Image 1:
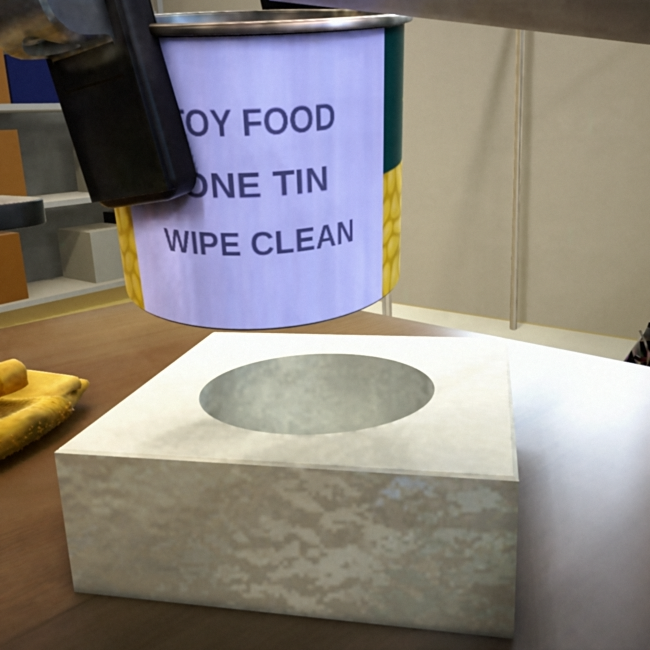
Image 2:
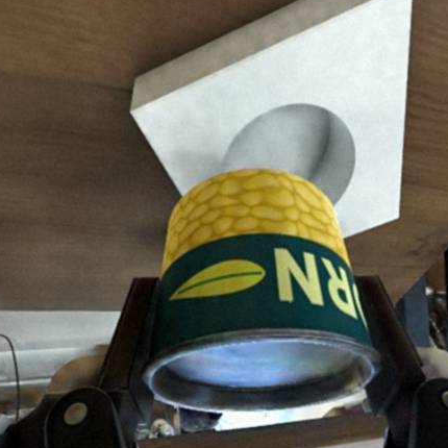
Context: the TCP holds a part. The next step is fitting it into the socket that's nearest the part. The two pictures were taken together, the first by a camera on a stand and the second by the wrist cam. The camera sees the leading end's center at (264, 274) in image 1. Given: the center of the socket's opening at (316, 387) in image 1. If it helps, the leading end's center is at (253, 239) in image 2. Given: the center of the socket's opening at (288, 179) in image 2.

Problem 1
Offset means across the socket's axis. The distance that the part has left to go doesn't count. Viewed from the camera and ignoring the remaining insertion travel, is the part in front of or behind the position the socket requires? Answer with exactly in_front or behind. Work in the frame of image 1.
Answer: in_front

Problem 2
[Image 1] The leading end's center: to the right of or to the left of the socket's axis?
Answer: Left

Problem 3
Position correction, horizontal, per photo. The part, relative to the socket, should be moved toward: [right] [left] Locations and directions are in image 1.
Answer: Right

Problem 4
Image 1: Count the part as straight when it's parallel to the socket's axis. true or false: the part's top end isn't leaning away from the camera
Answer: true

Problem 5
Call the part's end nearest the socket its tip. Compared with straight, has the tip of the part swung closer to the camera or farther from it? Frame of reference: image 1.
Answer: farther

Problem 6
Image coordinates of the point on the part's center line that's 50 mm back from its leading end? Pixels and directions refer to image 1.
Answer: (250, 46)

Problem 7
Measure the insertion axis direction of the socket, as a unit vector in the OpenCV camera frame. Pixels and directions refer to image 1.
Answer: [0.04, 0.97, 0.26]

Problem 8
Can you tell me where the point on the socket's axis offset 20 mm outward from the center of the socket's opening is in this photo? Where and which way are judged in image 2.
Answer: (300, 204)

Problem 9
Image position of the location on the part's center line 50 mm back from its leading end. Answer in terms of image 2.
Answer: (260, 365)

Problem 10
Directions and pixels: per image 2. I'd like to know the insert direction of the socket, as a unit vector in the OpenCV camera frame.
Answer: [-0.19, -0.75, 0.63]

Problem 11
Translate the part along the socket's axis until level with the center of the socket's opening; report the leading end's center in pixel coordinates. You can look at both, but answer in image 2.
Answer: (238, 187)

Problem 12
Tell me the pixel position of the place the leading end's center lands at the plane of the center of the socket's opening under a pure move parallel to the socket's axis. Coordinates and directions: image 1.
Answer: (273, 417)

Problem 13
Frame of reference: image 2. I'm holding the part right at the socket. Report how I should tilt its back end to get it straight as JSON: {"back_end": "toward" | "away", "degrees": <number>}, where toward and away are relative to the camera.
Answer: {"back_end": "toward", "degrees": 3}
